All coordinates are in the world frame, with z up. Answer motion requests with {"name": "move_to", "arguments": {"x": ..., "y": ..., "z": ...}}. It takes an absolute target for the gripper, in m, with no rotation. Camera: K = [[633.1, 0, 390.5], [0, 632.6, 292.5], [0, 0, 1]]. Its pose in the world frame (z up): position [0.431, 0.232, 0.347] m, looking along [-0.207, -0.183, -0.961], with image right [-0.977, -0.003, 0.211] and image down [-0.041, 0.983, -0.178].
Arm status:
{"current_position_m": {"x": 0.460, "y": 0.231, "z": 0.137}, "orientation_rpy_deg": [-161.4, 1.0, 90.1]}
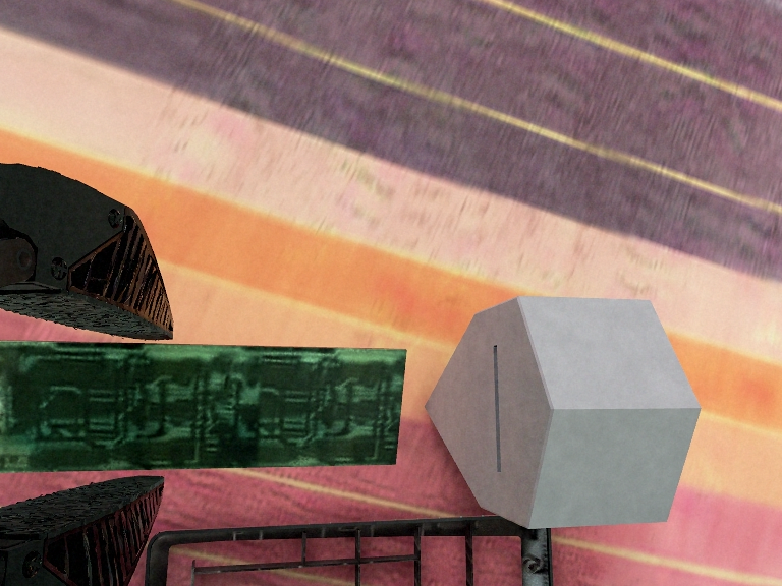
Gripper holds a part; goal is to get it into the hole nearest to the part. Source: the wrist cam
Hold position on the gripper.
{"name": "move_to", "arguments": {"x": 0.460, "y": 0.231, "z": 0.137}}
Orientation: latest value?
[-161.4, 1.0, 90.1]
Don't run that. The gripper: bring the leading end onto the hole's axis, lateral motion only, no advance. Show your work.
Now at {"x": 0.460, "y": 0.231, "z": 0.137}
Move by {"x": 0.000, "y": 0.000, "z": 0.002}
x: 0.460 + 0.000 = 0.460
y: 0.231 + 0.000 = 0.231
z: 0.137 + 0.002 = 0.139
Answer: {"name": "move_to", "arguments": {"x": 0.460, "y": 0.231, "z": 0.139}}
